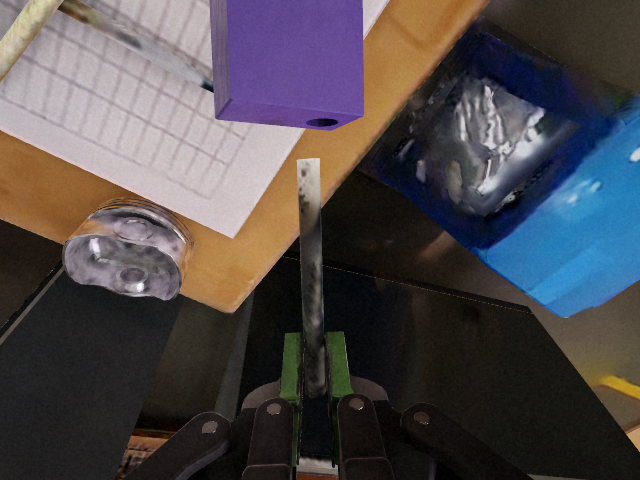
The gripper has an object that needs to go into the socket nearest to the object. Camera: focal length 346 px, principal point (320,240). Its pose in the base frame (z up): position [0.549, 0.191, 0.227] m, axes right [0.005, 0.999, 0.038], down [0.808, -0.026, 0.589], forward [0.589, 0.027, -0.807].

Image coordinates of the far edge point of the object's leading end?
(308,159)

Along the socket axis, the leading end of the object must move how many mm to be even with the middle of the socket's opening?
14.1 mm

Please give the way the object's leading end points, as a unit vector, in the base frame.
[-0.90, -0.01, -0.44]

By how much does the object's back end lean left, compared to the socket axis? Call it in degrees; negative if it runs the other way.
0

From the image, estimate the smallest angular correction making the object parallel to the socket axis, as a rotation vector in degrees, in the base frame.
[0, -5, 0]

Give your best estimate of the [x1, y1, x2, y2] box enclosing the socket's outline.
[305, 118, 338, 126]

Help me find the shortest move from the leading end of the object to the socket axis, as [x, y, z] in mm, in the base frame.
[1.0, 5.9, -1.7]

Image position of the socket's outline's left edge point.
(305,123)

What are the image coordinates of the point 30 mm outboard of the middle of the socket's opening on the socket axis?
(323,199)

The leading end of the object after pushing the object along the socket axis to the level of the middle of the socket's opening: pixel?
(307,121)

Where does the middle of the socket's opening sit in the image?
(322,122)

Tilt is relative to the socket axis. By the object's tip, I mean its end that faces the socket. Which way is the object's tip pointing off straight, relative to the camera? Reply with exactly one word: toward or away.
toward

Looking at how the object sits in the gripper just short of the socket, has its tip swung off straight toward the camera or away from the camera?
Its tip has swung 5° toward the camera.

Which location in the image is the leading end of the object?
(308,158)
